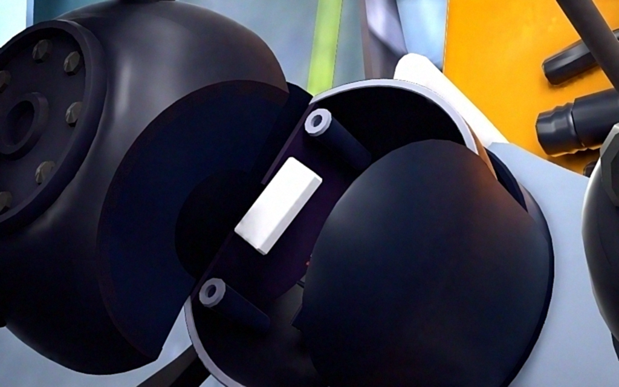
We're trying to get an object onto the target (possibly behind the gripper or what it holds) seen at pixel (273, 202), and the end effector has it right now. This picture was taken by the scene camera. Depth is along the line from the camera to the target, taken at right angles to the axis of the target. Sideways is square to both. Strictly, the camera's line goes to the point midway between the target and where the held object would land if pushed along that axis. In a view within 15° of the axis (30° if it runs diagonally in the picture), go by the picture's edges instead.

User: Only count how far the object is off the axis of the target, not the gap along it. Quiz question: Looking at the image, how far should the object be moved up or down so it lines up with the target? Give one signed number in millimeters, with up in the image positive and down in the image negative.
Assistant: +18.7 mm
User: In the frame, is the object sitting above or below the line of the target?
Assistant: Below
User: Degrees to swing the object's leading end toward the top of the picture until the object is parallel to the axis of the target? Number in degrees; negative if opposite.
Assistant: -6
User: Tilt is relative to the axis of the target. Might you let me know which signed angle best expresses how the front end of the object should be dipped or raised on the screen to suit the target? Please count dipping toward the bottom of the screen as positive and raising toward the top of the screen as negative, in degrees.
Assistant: +6°
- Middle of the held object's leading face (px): (145, 190)
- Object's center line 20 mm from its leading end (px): (92, 162)
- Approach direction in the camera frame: [0.58, 0.46, 0.68]
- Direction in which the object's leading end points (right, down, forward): [0.63, 0.37, 0.69]
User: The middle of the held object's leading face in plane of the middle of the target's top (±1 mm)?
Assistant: No
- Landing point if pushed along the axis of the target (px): (241, 258)
